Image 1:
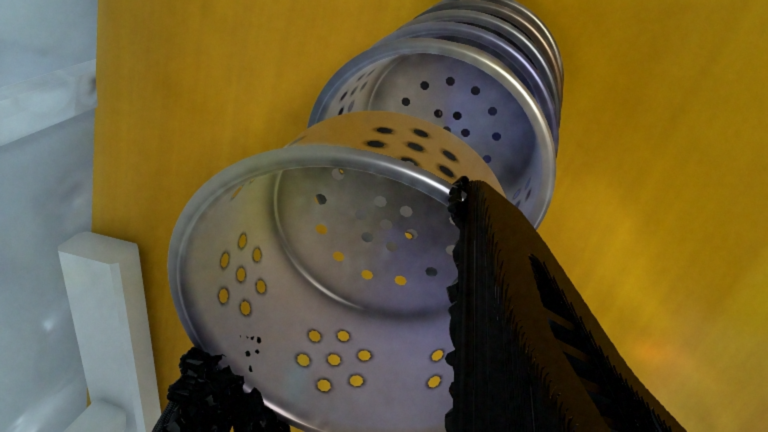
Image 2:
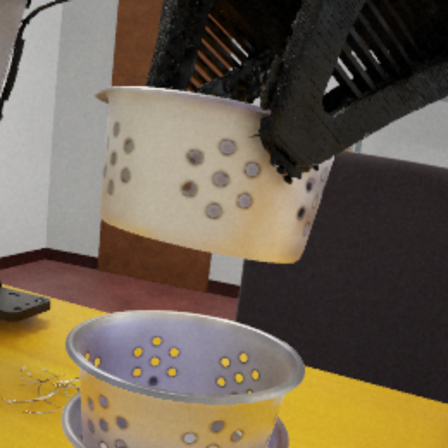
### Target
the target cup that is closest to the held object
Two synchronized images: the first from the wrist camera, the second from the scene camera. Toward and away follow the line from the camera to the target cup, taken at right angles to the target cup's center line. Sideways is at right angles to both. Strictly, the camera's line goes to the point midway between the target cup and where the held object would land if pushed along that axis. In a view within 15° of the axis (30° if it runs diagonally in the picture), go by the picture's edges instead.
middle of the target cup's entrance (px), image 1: [422, 170]
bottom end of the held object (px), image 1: [386, 223]
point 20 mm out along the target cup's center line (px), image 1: [405, 199]
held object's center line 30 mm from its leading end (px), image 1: [354, 304]
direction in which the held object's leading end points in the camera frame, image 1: [0.22, -0.53, 0.82]
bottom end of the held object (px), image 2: [199, 238]
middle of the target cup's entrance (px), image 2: [187, 347]
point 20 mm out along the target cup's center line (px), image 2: [194, 284]
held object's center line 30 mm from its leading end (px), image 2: [220, 138]
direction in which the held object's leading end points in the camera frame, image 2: [-0.19, 0.95, 0.25]
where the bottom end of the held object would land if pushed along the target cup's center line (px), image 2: [186, 348]
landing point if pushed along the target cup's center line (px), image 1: [419, 170]

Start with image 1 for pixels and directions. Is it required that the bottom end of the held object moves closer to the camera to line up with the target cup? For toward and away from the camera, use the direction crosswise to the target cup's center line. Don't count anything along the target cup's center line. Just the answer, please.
yes

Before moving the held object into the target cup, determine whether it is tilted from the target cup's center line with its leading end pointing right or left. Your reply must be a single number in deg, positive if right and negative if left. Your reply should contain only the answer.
-6

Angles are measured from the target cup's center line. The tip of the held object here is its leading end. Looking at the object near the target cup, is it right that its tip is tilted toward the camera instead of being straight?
Yes

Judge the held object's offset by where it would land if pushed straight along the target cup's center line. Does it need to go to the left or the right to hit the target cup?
right

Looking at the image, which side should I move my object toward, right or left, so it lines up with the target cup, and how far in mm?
Right, 1 mm
